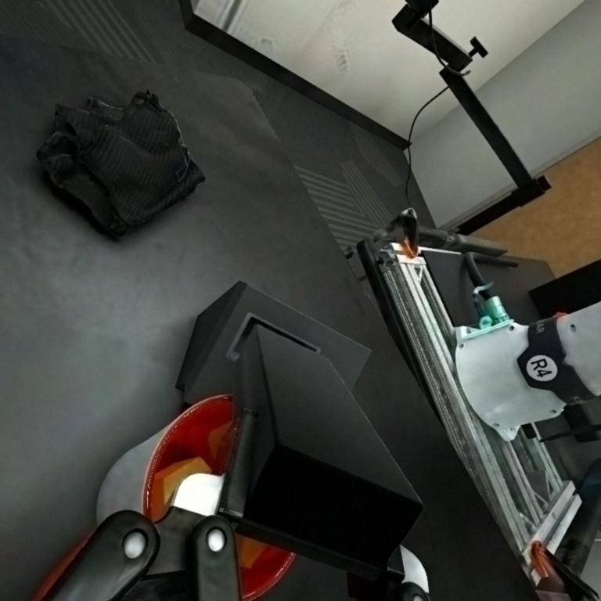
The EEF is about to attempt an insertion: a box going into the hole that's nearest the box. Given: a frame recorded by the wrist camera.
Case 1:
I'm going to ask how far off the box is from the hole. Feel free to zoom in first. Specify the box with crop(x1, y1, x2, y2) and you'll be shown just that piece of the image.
crop(120, 180, 480, 540)
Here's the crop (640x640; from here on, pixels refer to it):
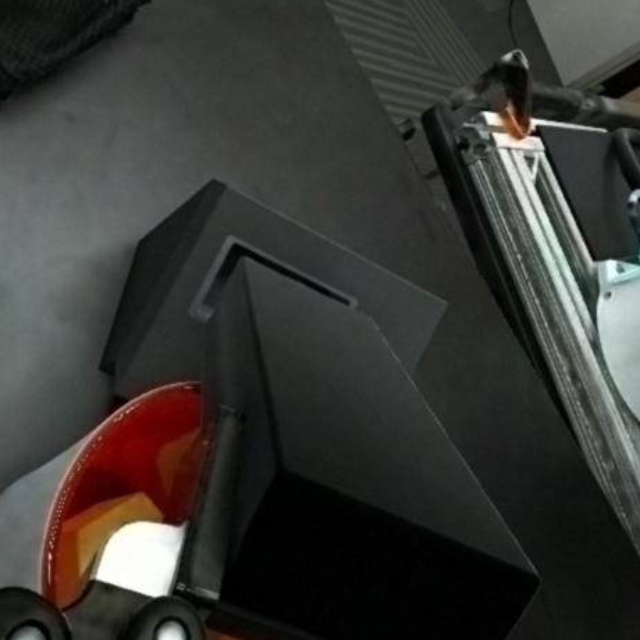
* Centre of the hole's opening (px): (275, 307)
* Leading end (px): (288, 322)
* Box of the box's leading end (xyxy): [202, 253, 372, 386]
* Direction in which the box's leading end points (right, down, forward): [-0.15, -0.20, 0.97]
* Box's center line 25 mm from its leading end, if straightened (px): (306, 342)
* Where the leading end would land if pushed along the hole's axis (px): (274, 305)
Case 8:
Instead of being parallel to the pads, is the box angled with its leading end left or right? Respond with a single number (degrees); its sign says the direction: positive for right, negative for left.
0
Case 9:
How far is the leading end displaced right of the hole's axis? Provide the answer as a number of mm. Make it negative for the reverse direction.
-0.6
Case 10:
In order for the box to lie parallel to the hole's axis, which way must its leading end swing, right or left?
Left
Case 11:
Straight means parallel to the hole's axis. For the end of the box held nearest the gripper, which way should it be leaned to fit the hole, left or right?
right
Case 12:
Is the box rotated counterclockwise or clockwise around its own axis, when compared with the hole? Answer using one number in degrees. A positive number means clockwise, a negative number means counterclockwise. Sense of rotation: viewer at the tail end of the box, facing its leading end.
-1
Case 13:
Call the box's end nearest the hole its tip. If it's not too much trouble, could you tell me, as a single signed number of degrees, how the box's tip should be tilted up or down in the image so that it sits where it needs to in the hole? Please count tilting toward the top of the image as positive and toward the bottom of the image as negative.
-6°
